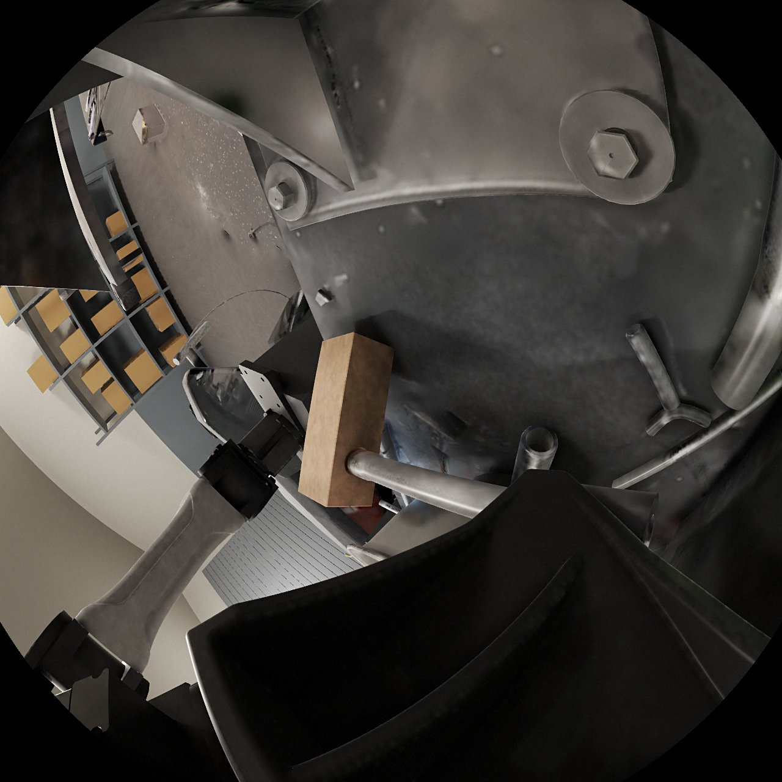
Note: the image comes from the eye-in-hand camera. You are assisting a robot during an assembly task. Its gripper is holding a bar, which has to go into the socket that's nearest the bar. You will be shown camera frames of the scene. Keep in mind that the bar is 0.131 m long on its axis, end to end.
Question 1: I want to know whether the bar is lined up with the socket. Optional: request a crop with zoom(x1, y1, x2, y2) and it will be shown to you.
zoom(320, 380, 450, 510)
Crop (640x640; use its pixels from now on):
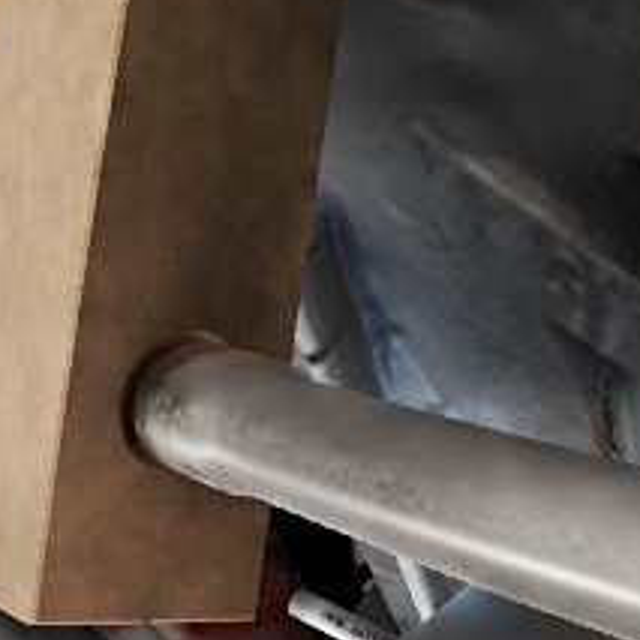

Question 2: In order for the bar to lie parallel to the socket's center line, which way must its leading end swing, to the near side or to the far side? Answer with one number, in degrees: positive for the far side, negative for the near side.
-9

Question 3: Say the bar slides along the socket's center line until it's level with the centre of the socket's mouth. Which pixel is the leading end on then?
(181, 400)

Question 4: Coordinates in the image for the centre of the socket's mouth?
(182, 400)

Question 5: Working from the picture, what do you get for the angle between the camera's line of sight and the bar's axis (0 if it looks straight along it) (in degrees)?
29 degrees

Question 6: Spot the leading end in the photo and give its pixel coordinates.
(194, 403)

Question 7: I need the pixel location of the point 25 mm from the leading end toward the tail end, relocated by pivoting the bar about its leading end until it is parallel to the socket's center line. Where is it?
(357, 445)

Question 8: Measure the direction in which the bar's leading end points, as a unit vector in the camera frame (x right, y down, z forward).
[-0.54, 0.04, 0.84]
